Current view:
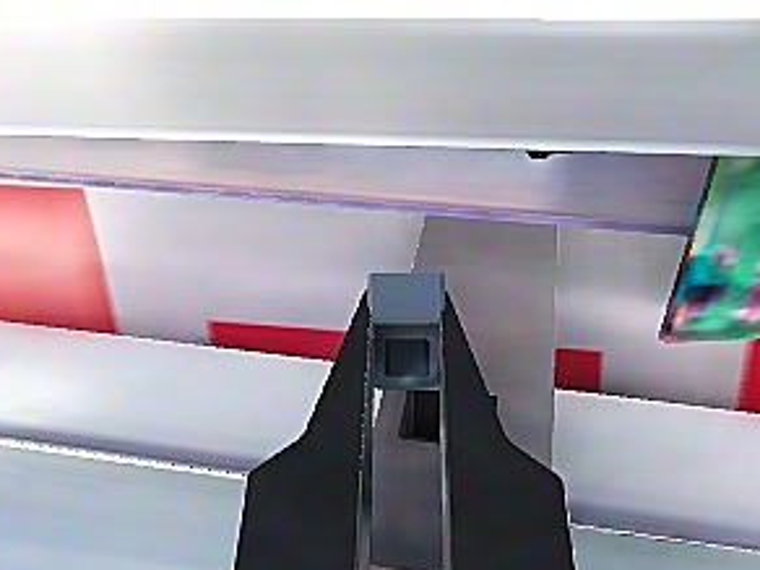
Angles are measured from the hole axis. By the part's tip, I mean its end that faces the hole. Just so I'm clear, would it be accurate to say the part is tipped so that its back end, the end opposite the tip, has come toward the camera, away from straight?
Yes
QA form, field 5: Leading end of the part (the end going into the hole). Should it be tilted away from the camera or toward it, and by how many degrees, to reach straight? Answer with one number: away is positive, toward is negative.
-19°
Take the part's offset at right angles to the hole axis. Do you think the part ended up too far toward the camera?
Yes
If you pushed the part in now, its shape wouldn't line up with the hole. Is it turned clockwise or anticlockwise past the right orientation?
It's turned anticlockwise past it.
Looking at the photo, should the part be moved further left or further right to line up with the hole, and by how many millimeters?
Further right, 6 mm
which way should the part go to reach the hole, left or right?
right
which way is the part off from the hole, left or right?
left
